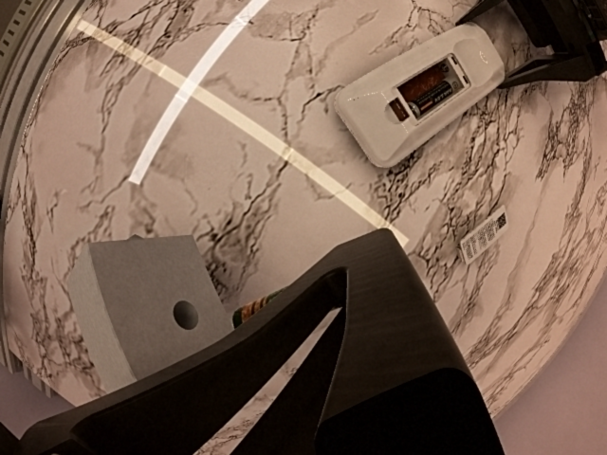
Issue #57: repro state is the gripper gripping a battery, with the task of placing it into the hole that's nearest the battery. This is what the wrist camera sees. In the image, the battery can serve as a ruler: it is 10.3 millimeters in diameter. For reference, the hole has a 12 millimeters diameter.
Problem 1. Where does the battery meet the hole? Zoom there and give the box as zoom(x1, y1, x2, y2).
zoom(130, 280, 290, 440)
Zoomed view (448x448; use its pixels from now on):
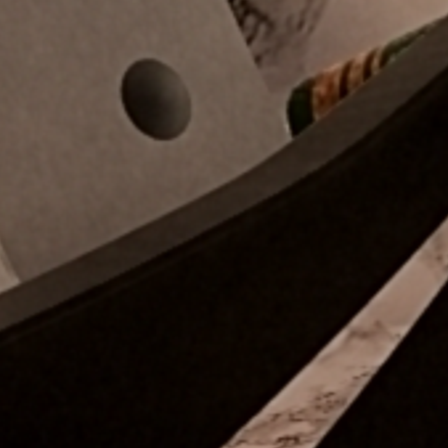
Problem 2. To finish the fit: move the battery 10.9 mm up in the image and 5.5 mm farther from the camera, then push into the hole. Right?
Yes. It's already straight, so go ahead.
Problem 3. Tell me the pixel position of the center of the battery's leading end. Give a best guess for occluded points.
[315, 126]
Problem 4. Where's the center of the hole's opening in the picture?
[157, 99]
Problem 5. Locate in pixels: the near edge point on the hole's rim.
[125, 111]
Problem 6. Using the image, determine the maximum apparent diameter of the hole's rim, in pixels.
86 px
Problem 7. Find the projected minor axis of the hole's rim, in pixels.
65 px
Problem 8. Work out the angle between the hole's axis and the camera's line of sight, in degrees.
36.9°
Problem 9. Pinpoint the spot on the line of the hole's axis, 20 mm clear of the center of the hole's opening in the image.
[242, 55]
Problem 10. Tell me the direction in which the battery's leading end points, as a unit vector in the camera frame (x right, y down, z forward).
[-0.79, 0.46, 0.40]
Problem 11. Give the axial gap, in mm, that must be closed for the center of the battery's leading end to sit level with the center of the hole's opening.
31.1 mm
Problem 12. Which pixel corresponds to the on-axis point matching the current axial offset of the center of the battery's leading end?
[301, 23]
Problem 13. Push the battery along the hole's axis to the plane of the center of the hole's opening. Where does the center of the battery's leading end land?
[162, 183]
